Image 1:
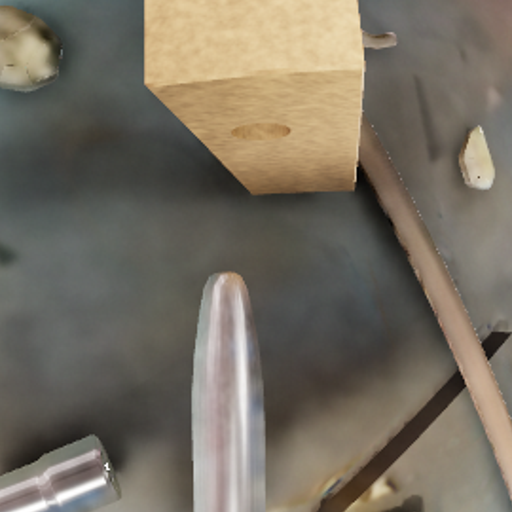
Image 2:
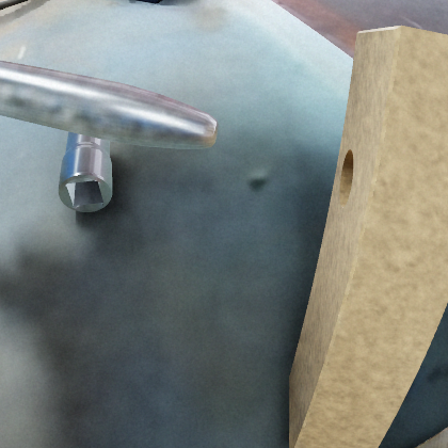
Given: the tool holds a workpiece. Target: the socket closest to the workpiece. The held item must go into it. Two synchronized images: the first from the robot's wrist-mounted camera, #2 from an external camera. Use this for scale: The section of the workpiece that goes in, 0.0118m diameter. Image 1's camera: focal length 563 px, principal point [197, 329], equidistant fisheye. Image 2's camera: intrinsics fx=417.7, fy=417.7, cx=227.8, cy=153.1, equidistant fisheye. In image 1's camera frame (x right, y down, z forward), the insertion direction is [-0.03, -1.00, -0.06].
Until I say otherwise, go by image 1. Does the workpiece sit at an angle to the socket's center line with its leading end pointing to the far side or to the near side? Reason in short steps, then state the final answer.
If it were straight, the workpiece would be seen about 88° from end-on
It's seen about 82° from end-on
Its tail end leans 88 - 82 = 6° to the near side, so its leading end points to the far side
Answer: Far side
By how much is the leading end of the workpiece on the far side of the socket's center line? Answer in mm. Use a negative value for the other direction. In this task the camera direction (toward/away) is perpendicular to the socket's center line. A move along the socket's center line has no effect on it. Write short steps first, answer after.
Image 1: leading end at [225, 273], socket at [261, 132]
Image 2: leading end at [216, 134], socket at [346, 178]
Let g be the gap along the axis, d the offset away from image 1's camera, and s the offset to the right in image 1
s ≈ -8.4 mm
In image 1 it looks 28.0 mm out along the axis: 0.96 g + 0.29 d + 0.01 s = 28.0
In image 2 it looks -6.4 mm across the axis (down is positive): 0.89 d + 0.45 s = -6.4
Solving: g = 30.1 mm, d = -2.9 mm
Answer: -2.9
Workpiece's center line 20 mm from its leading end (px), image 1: [226, 373]
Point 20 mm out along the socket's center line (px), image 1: [264, 224]
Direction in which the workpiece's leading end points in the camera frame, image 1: [-0.01, -1.00, 0.04]
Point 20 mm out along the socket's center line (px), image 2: [256, 166]
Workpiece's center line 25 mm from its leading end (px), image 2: [116, 112]
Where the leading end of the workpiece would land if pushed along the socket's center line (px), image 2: [344, 150]
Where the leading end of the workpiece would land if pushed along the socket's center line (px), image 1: [220, 129]
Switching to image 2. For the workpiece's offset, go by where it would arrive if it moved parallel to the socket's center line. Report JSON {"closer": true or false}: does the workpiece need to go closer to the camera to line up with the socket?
{"closer": true}
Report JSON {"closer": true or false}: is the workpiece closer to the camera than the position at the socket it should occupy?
{"closer": false}
